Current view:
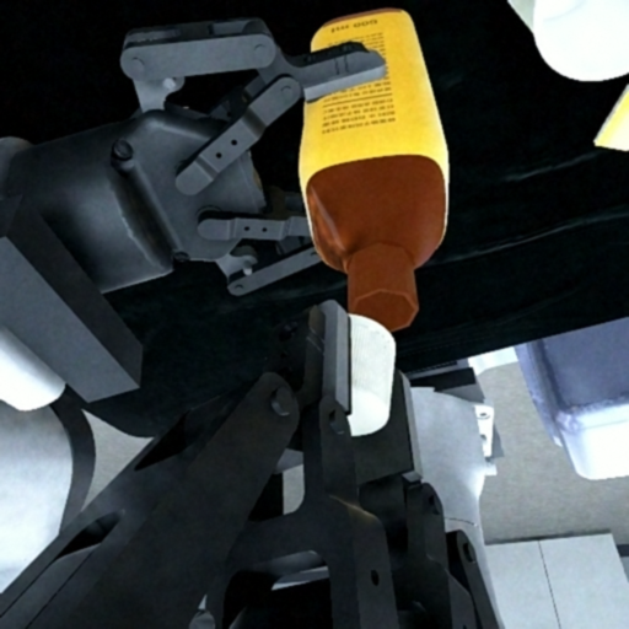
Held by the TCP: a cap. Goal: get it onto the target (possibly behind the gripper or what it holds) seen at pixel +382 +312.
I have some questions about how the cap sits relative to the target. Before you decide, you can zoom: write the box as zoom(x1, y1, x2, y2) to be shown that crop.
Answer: zoom(240, 240, 480, 480)
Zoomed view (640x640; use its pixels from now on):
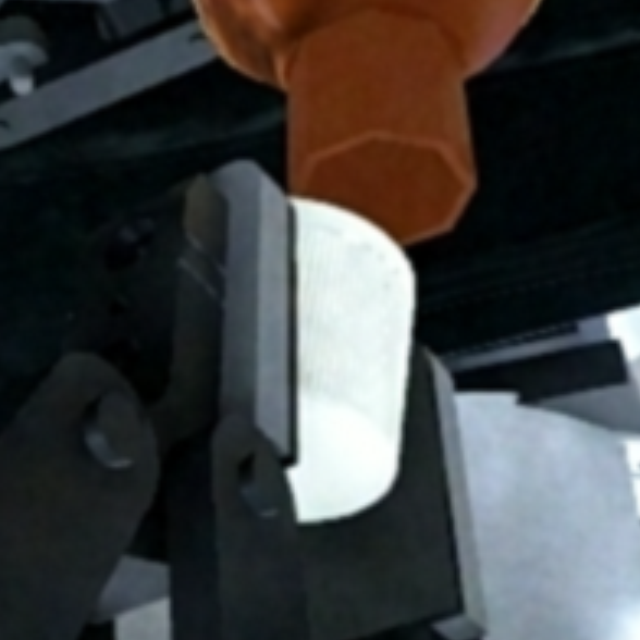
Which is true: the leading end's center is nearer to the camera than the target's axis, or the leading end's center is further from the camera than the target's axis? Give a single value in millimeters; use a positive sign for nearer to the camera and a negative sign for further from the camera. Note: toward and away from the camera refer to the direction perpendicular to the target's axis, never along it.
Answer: -1.0
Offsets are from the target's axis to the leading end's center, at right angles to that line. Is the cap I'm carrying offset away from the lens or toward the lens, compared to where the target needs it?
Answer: It's offset away from the lens.
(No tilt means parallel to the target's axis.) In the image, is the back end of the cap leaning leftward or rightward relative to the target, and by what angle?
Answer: Leftward, 8°
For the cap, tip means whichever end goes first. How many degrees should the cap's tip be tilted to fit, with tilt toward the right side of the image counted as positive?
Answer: -8°
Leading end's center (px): (293, 276)
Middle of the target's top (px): (380, 193)
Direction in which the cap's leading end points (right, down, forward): [0.19, -0.74, 0.64]
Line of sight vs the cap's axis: 53°
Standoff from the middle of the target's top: 11.9 mm
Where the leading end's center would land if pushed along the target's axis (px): (292, 202)
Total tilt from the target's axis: 8°
